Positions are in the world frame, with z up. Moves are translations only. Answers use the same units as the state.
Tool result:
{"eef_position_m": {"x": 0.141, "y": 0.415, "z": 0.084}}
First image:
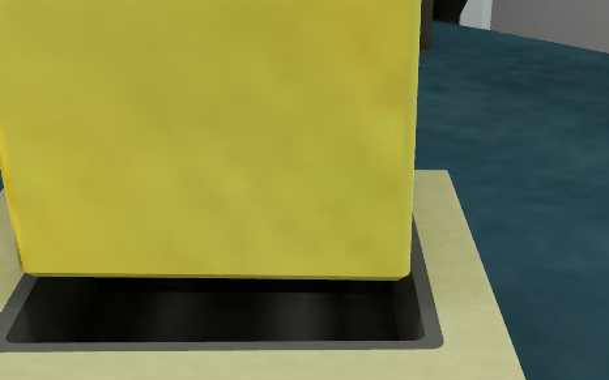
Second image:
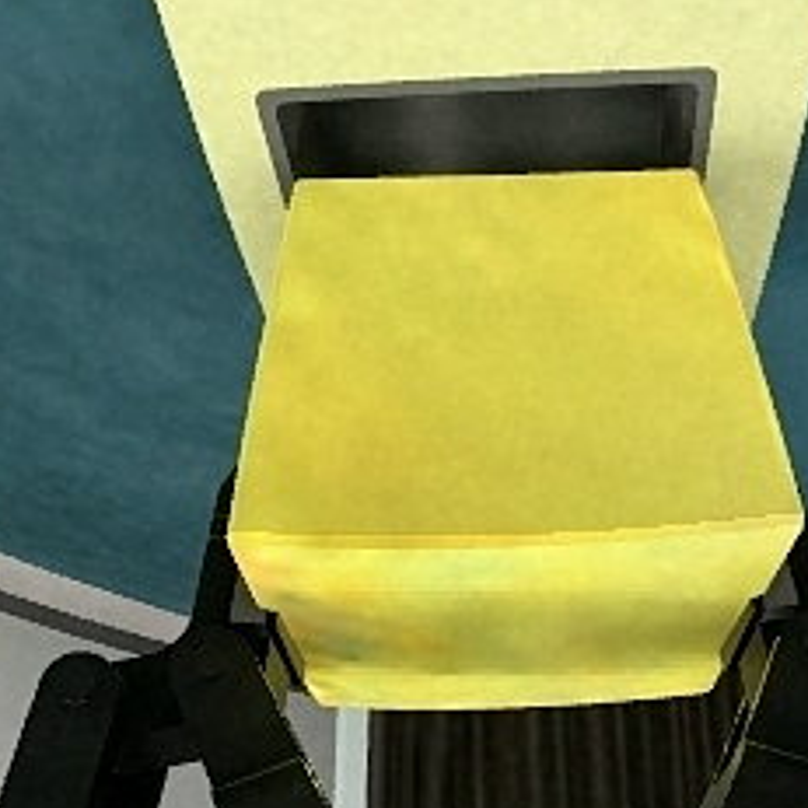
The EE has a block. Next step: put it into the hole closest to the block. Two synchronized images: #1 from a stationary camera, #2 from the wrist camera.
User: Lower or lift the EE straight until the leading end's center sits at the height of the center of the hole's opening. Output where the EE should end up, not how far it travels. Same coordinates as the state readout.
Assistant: {"x": 0.141, "y": 0.415, "z": 0.077}
